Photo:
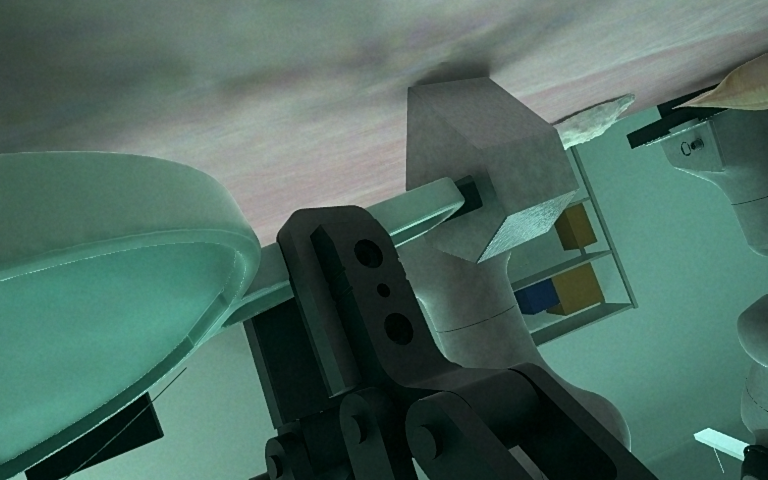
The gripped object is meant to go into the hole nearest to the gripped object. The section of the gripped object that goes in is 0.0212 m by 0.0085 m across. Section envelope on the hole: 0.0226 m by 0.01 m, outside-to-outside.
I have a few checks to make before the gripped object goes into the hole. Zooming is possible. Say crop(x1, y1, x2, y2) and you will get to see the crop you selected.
crop(360, 60, 550, 250)
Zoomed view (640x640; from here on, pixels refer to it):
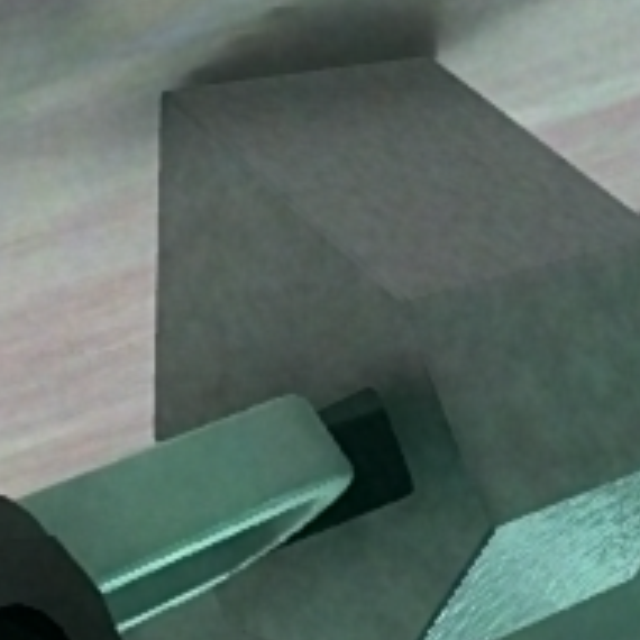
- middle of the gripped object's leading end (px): [297, 472]
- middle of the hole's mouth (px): [307, 477]
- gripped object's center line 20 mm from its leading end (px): [153, 535]
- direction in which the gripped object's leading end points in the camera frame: [0.67, -0.31, 0.68]
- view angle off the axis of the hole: 44°

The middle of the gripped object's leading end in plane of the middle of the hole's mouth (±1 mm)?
yes
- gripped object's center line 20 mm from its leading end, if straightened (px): [135, 525]
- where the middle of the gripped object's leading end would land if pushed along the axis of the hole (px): [303, 470]

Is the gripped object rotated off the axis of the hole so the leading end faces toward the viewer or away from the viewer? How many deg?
away, 5°

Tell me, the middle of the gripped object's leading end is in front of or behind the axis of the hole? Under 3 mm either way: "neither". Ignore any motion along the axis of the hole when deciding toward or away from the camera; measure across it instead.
neither

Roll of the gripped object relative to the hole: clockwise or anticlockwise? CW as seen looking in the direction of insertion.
anticlockwise

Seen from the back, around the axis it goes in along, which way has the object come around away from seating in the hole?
Counterclockwise

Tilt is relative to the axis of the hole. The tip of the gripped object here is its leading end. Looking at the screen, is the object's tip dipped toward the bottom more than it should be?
No

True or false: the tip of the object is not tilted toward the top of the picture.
False
